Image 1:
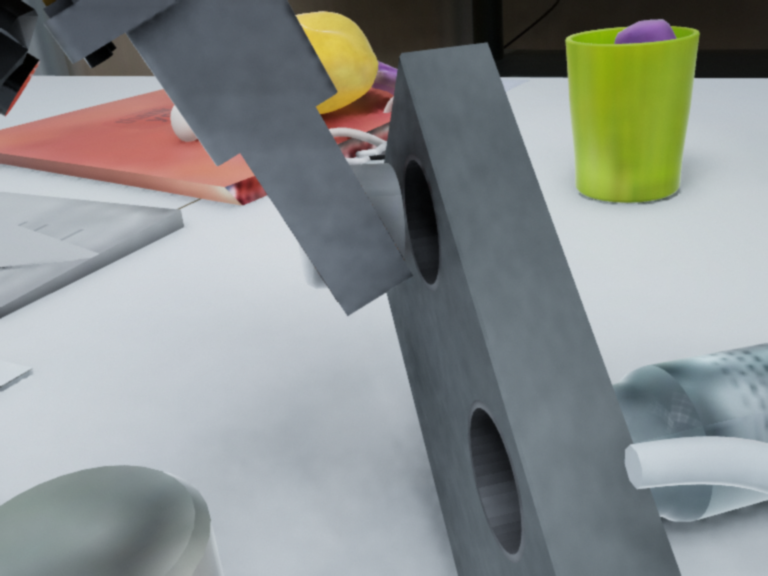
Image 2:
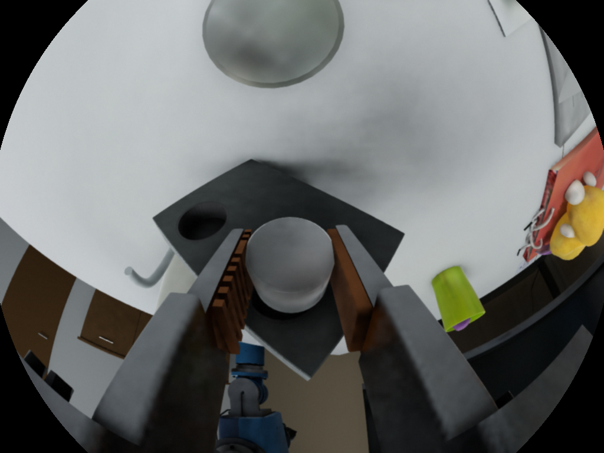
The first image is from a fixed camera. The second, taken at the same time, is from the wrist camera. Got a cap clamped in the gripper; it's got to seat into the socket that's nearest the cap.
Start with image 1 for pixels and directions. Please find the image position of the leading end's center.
(389,223)

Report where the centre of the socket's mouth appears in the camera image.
(420,222)

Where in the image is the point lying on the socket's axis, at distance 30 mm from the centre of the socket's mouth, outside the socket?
(281,245)

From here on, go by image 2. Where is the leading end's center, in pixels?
(290,277)

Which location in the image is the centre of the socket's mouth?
(282,286)

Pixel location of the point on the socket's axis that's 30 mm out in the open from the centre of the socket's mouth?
(277,232)

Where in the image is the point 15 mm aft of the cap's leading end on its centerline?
(289,256)

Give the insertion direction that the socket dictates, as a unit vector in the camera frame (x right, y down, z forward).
[-0.03, 0.69, 0.72]

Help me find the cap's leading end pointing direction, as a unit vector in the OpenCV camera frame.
[-0.02, 0.61, 0.79]

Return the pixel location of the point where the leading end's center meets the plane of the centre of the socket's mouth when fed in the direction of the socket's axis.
(291,285)

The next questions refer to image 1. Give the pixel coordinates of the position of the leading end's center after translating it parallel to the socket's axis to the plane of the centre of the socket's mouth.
(416,219)

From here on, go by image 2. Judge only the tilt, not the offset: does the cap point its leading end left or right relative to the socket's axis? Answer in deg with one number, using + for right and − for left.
+1

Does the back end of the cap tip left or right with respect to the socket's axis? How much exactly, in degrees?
left, 1 deg

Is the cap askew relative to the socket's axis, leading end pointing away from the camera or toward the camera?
away

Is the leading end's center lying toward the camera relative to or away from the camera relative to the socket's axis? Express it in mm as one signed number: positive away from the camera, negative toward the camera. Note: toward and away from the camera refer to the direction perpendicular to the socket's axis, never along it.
+0.1

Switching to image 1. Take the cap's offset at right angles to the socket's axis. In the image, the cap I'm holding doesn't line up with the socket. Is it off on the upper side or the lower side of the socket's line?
upper

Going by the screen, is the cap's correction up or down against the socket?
The correction is down on the screen.
